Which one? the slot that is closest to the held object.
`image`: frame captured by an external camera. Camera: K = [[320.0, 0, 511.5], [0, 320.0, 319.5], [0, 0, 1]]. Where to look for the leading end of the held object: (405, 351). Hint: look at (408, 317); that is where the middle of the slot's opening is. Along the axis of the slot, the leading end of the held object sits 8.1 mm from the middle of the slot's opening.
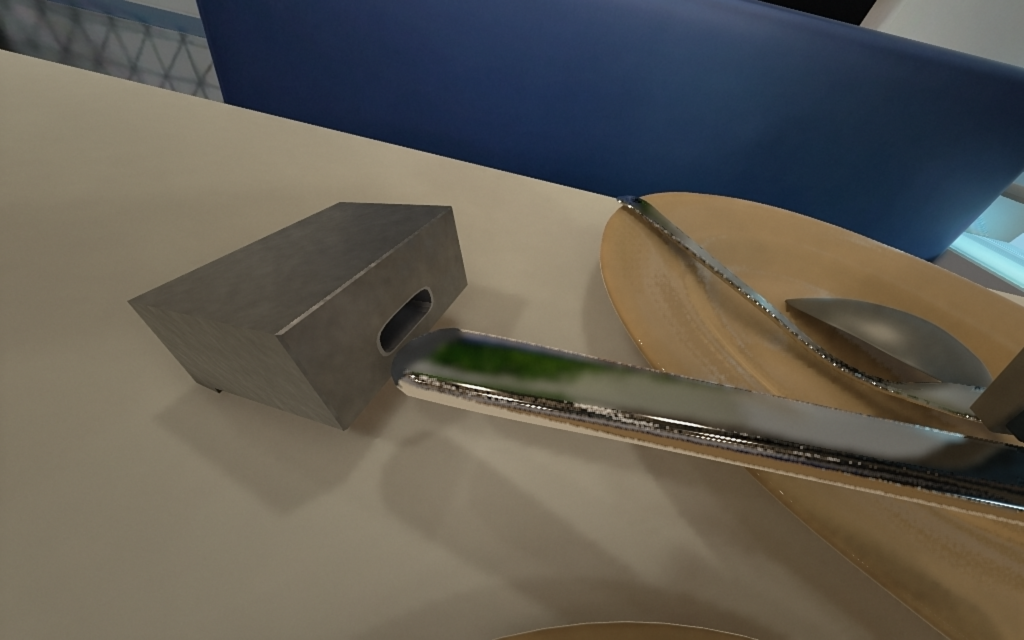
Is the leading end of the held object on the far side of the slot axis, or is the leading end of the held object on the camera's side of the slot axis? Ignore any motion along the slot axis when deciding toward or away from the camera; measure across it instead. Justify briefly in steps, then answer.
Leading end at (405, 351), slot at (408, 317)
Gap along the axis ≈ 8.1 mm
Pushed straight in, it lands at (374, 345)
Its miss has a component of 26.4 px towards the camera
Scale that way ≈ 2.85 px/mm
Offset = 26.4 / 2.85 = 9.3 mm
Answer: camera's side
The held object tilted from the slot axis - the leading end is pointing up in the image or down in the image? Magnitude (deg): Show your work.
Leading end at (405, 351)
50 mm back along its center line: (667, 408)
If it were straight, that would be at (667, 407)
The difference has a component of 1.0 px down in the image
At about 6.44 px/mm, that's 1.0 / 6.44 = 0.2 mm
Its tail end leans asin(0.2 / 50) = 0° that way
Answer: 0°
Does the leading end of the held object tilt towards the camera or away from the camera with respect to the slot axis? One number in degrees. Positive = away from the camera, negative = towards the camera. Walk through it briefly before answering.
If it were straight, the held object would be seen about 54° from end-on
It's seen about 54° from end-on
Its tail end leans 54 - 54 = 0°
Answer: 0
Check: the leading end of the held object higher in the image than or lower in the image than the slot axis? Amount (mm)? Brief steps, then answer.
Leading end at (405, 351), slot at (408, 317)
Gap along the axis ≈ 8.1 mm
Pushed straight in, it lands at (374, 345)
Its miss has a component of 33.0 px down in the image
Scale that way ≈ 4.35 px/mm
Offset = 33.0 / 4.35 = 7.6 mm
Answer: 7.6 mm lower
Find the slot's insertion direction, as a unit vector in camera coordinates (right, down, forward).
[-0.94, -0.14, 0.32]
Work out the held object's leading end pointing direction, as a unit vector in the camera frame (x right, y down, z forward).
[-0.93, -0.15, 0.33]
